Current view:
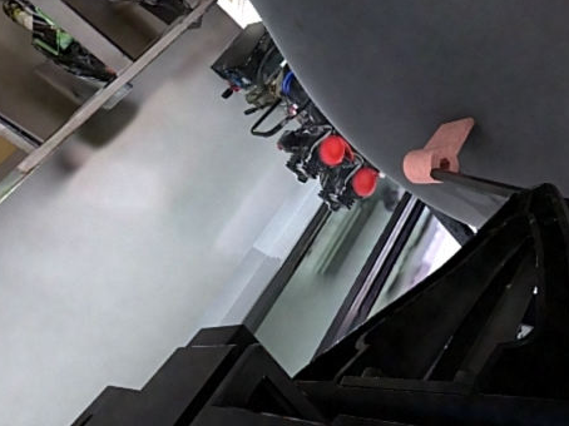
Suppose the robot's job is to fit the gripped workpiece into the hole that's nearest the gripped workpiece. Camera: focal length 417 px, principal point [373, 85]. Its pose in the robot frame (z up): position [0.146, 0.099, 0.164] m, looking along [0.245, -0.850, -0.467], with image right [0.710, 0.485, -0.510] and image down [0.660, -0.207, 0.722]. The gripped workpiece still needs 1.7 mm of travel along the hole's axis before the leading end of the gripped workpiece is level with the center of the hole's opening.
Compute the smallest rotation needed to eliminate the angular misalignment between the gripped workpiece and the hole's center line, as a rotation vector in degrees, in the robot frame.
[-14, 0, -6]

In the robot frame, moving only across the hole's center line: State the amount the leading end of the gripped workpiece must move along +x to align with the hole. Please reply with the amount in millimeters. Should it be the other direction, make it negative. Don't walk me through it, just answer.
+3.4

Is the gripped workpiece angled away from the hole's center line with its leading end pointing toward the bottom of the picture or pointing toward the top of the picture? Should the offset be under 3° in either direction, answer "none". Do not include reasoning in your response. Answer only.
Up

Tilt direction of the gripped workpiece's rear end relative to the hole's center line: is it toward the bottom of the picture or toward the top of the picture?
Down

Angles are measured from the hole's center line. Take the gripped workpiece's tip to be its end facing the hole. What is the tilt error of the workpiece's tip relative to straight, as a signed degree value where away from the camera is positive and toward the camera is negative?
+14°

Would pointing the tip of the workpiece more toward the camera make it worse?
No

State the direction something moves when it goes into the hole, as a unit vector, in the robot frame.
[0.00, -1.00, 0.00]

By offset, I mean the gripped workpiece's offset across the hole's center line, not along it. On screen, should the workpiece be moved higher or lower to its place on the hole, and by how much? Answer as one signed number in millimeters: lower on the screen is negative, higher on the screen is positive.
+3.9 mm

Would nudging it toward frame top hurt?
No

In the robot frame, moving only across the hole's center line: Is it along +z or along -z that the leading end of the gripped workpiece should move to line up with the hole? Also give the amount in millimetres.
-z, 7.8 mm

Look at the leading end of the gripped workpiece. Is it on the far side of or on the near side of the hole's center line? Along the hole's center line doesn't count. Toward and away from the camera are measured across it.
Near side

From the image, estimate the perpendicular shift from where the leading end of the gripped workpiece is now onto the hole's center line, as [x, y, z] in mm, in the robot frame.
[3.4, 0.0, -7.8]
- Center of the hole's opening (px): [444, 164]
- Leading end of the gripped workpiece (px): [434, 173]
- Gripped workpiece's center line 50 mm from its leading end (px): [494, 189]
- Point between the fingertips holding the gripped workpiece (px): [544, 203]
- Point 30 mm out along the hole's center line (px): [490, 161]
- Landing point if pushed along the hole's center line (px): [432, 173]
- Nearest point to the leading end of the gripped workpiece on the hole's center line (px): [447, 164]
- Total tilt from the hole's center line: 15°
